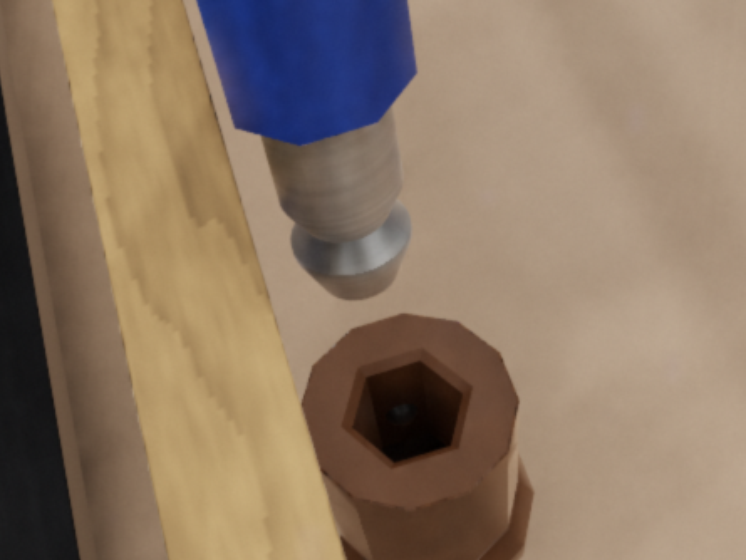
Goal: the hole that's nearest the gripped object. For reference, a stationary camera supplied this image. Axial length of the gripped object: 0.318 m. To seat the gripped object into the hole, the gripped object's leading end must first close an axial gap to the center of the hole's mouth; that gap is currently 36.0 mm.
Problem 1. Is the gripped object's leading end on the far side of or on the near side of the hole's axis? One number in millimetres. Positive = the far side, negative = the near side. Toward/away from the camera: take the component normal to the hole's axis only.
-2

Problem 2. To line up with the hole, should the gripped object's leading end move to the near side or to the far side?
far side

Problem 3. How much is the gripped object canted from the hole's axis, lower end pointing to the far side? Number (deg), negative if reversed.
-10

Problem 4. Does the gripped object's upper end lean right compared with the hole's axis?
no

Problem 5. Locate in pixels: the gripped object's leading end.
(359,271)

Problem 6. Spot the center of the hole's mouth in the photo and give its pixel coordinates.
(402,407)

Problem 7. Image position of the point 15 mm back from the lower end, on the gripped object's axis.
(334,160)

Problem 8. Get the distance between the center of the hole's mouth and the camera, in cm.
14.8 cm

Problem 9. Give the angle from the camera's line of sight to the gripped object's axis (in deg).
44°

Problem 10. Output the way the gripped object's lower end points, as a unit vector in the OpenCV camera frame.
[0.20, 0.61, 0.77]

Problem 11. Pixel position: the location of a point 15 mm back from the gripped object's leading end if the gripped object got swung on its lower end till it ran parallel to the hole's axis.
(348,179)
